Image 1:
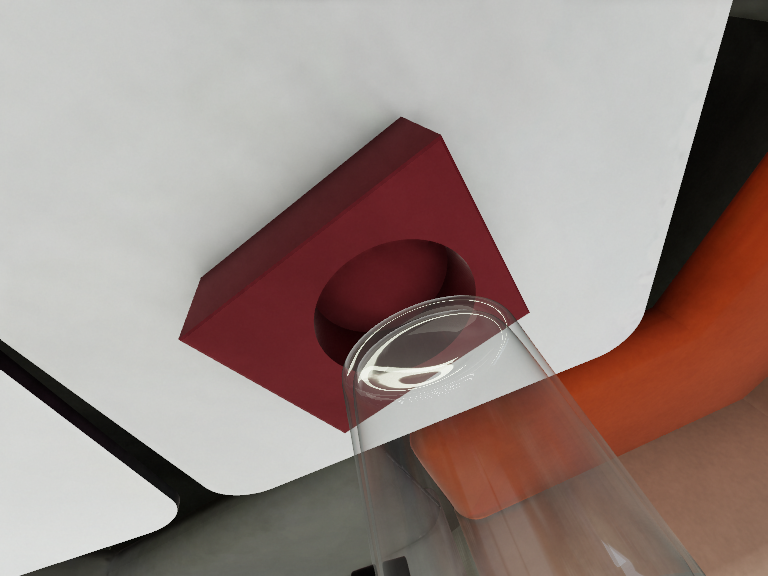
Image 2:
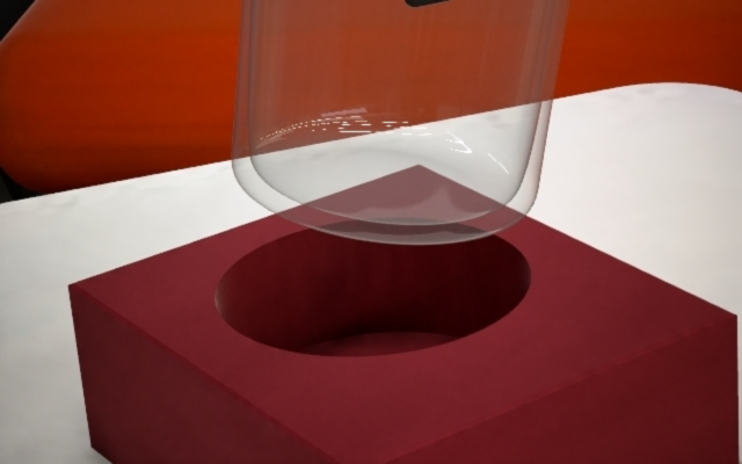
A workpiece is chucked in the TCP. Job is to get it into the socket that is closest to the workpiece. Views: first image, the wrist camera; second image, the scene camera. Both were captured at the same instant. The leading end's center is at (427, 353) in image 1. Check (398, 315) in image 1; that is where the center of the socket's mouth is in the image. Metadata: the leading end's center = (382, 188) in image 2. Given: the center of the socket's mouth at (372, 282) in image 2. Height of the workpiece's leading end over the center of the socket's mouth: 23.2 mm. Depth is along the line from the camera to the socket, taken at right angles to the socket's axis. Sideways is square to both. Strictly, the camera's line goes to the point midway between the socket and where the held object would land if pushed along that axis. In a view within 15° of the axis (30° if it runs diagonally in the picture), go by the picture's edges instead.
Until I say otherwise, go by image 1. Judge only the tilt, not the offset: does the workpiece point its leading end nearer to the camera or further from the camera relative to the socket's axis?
Nearer
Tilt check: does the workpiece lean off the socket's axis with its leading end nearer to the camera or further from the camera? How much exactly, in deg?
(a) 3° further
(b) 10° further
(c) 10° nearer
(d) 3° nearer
c
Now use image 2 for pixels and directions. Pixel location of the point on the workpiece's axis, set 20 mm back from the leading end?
(391, 114)
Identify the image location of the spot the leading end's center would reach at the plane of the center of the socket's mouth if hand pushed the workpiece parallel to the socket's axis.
(389, 270)
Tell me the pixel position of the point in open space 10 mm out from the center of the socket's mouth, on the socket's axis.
(369, 247)
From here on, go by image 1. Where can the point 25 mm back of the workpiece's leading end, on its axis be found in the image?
(449, 406)
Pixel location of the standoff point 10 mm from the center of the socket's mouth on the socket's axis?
(405, 328)
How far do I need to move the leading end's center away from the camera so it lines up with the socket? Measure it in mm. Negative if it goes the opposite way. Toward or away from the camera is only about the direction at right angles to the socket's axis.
-6
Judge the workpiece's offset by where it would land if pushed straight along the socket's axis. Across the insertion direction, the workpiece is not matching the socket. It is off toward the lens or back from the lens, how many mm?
Back from the lens, 6 mm.
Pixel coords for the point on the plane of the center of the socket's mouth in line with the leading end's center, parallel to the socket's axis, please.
(410, 320)
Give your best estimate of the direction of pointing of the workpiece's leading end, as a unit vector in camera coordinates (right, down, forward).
[-0.26, -0.69, 0.68]
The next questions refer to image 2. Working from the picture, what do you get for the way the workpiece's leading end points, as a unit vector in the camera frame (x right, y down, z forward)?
[-0.11, 0.91, 0.40]
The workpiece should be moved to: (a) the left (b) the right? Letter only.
a
